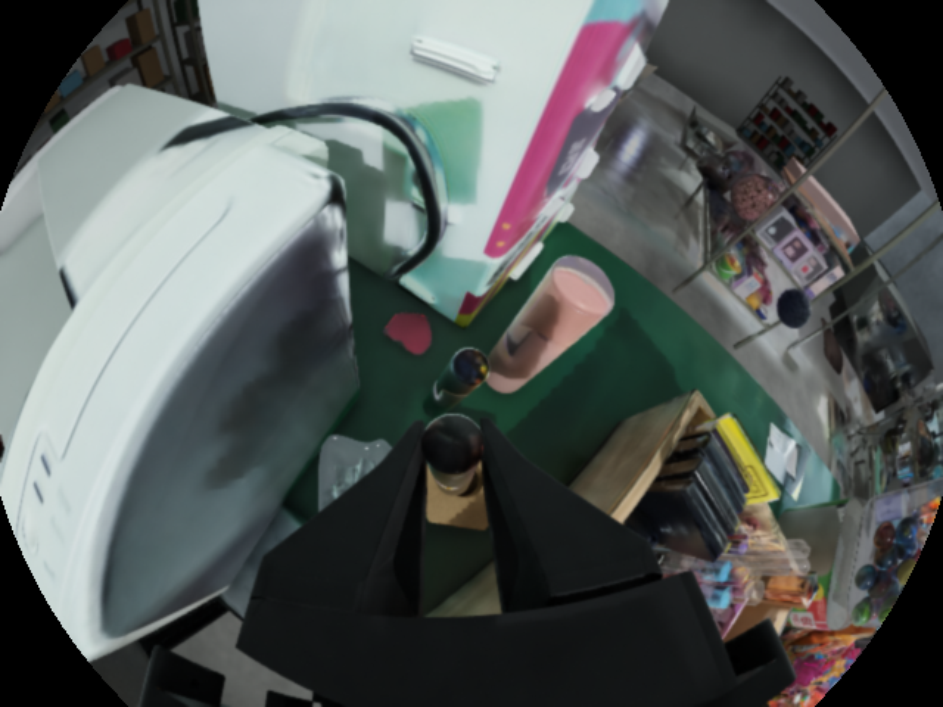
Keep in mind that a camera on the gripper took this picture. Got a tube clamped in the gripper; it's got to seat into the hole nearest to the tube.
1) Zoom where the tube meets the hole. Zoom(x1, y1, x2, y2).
zoom(350, 390, 500, 540)
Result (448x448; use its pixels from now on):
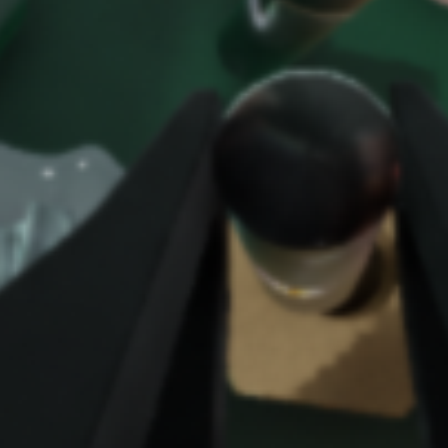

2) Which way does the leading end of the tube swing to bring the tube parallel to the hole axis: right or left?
left

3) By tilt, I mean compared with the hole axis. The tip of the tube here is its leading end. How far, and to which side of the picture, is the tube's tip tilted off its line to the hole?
9° to the right

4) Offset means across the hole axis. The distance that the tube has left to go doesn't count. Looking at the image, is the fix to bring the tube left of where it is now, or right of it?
The fix is to bring it right.

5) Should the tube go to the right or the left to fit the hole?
It should go to the right.

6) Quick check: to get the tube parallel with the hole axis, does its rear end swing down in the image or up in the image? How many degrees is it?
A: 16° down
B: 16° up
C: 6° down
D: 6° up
C

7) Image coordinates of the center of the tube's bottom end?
[308, 265]

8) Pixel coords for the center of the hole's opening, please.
[346, 266]

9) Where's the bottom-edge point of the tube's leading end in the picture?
[307, 315]

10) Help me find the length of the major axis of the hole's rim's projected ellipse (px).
110 px

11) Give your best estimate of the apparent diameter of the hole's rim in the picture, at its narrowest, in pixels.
107 px

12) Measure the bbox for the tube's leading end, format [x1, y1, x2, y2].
[257, 216, 359, 314]

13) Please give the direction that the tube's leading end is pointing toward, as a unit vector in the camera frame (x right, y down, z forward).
[-0.05, 0.47, 0.88]

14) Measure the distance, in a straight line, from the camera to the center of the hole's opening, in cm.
22.5 cm

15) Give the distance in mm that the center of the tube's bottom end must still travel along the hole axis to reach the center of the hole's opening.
Unclear when looking along the axis: roughly 17 to 41 mm. A side view would settle it.

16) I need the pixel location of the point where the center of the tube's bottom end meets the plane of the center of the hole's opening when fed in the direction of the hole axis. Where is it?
[292, 266]

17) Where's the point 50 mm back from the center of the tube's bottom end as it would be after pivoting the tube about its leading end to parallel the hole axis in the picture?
[360, 261]
